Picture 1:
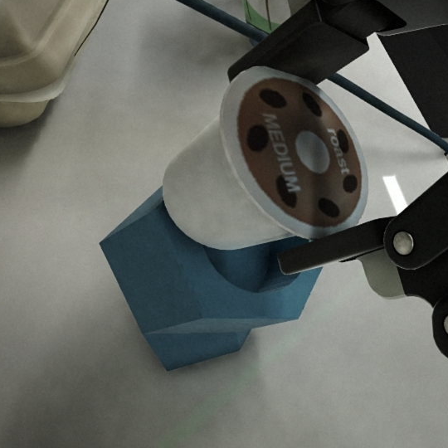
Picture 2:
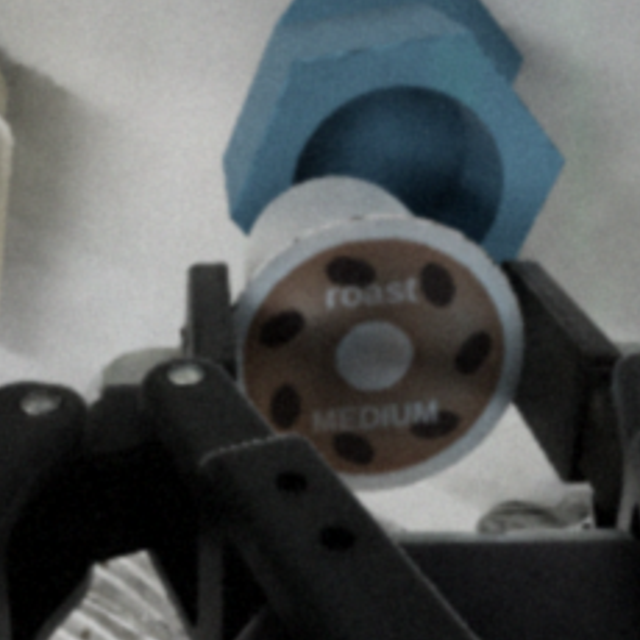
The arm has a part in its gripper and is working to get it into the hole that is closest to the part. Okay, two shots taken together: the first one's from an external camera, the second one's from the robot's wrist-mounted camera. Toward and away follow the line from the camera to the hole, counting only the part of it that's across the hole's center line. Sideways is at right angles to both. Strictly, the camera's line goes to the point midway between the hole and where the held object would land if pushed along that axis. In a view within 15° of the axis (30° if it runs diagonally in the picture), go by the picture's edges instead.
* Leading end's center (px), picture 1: (220, 197)
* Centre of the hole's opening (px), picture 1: (261, 233)
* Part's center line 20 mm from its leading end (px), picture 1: (257, 179)
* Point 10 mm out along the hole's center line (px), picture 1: (278, 226)
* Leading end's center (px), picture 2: (330, 257)
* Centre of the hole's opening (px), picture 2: (398, 190)
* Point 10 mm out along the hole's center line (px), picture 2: (409, 206)
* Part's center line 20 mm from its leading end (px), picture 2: (347, 298)
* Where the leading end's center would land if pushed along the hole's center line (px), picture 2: (329, 252)
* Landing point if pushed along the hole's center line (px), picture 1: (216, 200)
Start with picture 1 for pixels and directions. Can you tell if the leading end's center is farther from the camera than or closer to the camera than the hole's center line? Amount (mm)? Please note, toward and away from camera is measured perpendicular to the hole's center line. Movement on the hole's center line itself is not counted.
9.5 mm closer
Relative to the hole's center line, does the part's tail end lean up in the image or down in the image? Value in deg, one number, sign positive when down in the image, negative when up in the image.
+1
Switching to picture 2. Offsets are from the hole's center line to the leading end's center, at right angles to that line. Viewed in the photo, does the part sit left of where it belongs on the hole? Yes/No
Yes
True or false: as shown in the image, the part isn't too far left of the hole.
False
